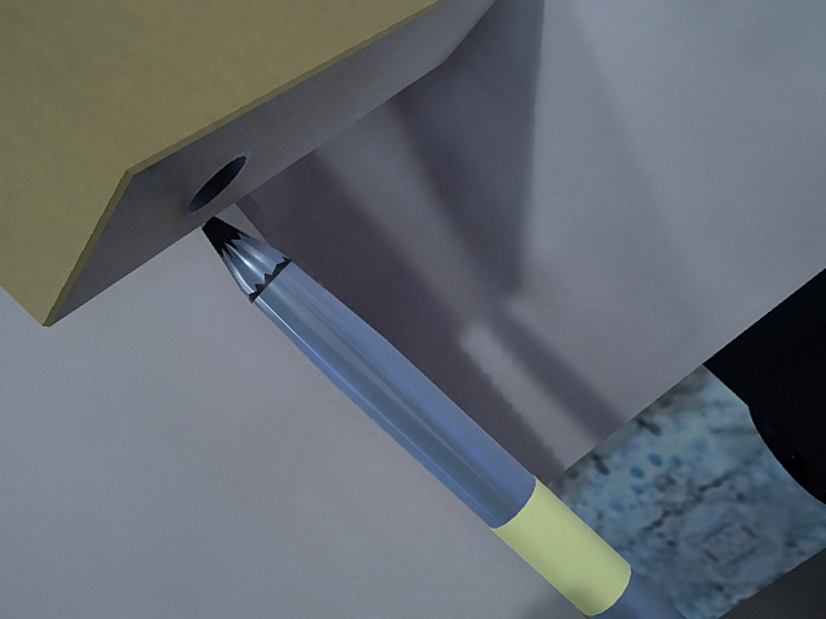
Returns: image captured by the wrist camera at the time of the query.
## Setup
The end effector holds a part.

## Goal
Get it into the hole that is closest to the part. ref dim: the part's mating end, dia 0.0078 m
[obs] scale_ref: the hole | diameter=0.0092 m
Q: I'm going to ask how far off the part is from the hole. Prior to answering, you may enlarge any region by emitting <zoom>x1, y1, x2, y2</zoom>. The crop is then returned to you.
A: <zoom>100, 130, 420, 450</zoom>
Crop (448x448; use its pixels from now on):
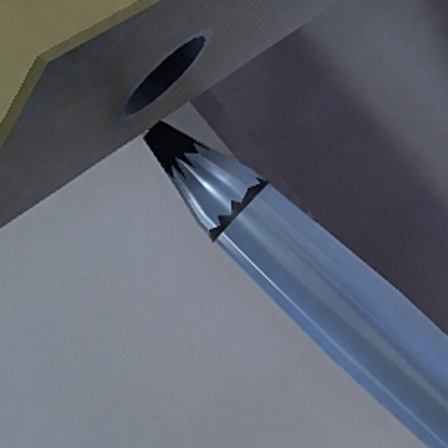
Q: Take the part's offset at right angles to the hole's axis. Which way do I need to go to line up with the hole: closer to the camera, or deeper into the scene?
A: Closer to the camera.
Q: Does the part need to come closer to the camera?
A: Yes.
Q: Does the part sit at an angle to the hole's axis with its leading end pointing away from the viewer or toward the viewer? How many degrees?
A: 3.9 degrees toward
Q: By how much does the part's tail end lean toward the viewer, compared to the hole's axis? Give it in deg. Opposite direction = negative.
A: -3.9
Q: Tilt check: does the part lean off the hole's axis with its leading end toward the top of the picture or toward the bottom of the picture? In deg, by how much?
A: 2.3 degrees down
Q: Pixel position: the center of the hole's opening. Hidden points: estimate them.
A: (164, 76)
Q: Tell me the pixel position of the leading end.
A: (152, 129)
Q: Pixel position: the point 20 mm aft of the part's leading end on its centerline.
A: (323, 286)
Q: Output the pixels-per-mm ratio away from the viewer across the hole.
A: 2.5
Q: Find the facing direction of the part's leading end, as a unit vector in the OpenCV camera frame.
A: [-0.72, -0.68, -0.12]
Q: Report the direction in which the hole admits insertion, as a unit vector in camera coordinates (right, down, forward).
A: [-0.70, -0.71, -0.05]
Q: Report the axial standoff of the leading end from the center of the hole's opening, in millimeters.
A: 2
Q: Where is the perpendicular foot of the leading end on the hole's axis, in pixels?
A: (182, 93)
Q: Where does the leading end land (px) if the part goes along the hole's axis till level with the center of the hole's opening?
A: (135, 112)
